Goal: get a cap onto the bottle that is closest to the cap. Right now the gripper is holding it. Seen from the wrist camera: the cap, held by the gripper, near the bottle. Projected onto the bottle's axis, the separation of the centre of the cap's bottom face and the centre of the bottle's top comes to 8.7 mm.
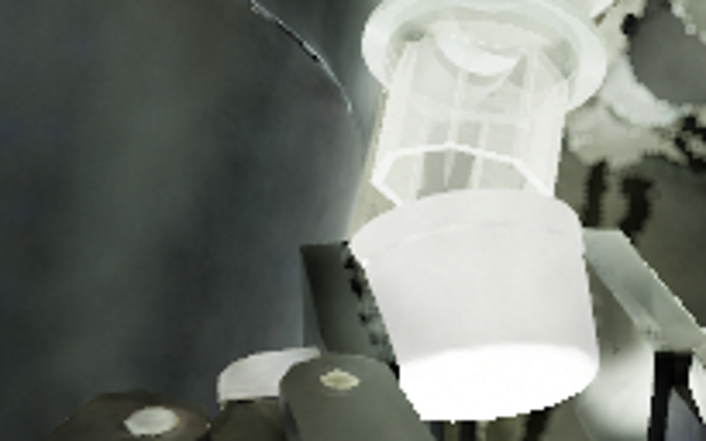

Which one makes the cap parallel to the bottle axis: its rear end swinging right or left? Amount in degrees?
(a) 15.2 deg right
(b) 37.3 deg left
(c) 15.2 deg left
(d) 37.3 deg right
c
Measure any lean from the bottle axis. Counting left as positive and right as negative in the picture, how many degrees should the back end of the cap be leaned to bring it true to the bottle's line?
15.2°
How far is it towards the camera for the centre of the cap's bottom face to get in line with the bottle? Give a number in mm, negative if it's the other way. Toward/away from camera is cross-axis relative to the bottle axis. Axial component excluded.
-3
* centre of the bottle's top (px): (459,188)
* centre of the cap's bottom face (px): (461,241)
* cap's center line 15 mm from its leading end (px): (476,351)
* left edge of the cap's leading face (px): (347,251)
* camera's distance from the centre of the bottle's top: 17.4 cm
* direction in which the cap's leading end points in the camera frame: [-0.04, -0.92, 0.39]
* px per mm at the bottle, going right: 7.7
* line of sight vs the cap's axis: 65.4 deg
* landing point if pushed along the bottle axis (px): (472,181)
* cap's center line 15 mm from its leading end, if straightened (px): (443,350)
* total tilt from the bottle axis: 15.2 deg
